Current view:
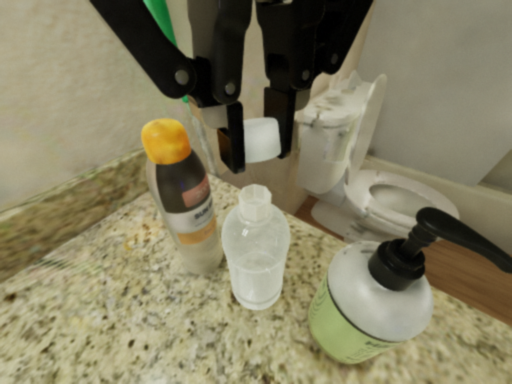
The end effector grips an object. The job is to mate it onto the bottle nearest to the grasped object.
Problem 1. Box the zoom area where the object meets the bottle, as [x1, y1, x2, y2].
[190, 100, 330, 240]
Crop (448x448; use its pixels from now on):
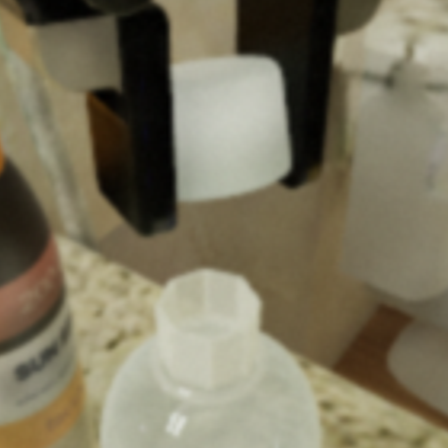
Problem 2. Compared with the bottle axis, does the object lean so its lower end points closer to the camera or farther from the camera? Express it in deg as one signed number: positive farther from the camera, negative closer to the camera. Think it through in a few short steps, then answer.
If it were straight, the object would be seen about 57° from end-on
It's seen about 74° from end-on
Its tail end leans 74 - 57 = 17° farther from the camera, so its lower end points closer to the camera
Final answer: -17
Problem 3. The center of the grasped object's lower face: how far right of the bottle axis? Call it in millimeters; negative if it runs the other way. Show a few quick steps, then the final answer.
Lower end at (214, 174), bottle at (207, 303)
Gap along the axis ≈ 33.7 mm
Pushed straight on, it lands at (216, 302)
Its miss has a component of 8.9 px right
Scale that way ≈ 4.47 px/mm
Offset = 8.9 / 4.47 = 2.0 mm
Final answer: 2.0
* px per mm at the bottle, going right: 4.5
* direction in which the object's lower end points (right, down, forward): [0.14, 0.88, 0.45]
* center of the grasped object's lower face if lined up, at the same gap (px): (204, 175)
